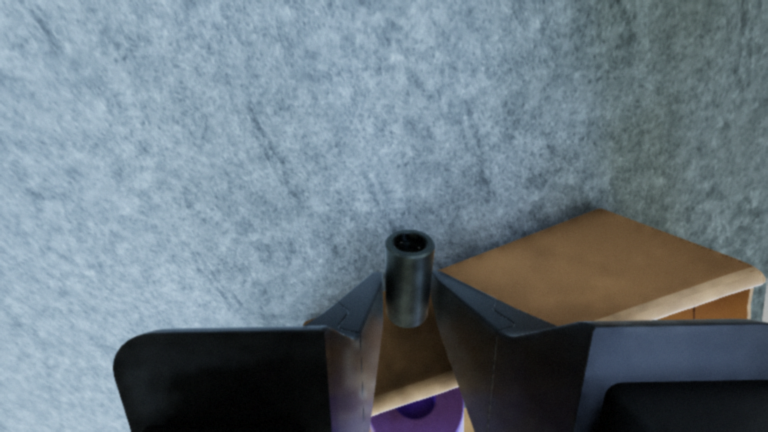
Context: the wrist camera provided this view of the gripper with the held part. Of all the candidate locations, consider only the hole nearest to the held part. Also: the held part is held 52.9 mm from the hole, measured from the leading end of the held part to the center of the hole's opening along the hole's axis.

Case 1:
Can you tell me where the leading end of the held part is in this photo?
[406, 310]
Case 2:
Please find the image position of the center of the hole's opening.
[413, 395]
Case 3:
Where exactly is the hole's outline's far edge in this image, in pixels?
[411, 374]
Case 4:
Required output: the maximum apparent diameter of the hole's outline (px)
45
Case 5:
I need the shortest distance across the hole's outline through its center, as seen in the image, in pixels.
43
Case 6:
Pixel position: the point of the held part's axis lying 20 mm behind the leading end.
[408, 275]
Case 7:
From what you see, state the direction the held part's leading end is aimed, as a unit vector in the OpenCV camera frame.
[0.01, 0.88, 0.48]
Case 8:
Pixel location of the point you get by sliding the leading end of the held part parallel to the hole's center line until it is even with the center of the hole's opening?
[414, 395]
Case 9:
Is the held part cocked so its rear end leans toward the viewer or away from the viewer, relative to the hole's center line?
Toward
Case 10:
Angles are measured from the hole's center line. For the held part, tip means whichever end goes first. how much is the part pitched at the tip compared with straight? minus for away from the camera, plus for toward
-8.7°
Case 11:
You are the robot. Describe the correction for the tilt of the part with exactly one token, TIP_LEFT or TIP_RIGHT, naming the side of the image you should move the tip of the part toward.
TIP_RIGHT
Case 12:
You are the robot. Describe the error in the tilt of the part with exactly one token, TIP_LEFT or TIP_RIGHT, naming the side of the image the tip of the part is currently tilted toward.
TIP_LEFT
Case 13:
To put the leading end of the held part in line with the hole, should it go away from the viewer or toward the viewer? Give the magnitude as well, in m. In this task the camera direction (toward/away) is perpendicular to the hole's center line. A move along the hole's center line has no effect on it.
0.000 m
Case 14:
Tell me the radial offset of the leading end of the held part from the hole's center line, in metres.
0.001
